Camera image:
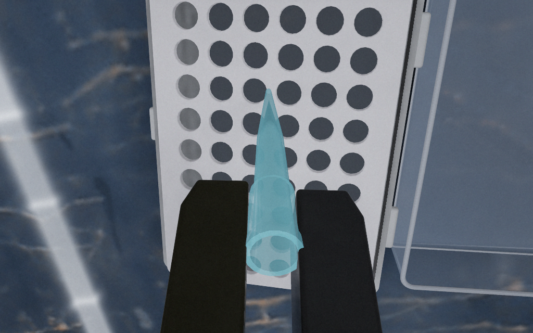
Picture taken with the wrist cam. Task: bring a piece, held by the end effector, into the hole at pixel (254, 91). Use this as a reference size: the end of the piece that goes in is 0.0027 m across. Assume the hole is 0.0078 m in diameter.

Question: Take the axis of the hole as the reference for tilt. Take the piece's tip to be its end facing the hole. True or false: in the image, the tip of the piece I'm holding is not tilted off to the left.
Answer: False
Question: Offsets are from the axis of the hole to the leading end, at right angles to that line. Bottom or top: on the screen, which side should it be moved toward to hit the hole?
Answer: bottom
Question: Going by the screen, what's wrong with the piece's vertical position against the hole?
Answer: It's high
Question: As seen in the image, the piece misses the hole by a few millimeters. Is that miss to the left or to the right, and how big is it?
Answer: To the right, 4.9 mm
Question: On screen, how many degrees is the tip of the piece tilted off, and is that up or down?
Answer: 10.0°, up
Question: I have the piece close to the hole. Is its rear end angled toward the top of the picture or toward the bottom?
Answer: Bottom
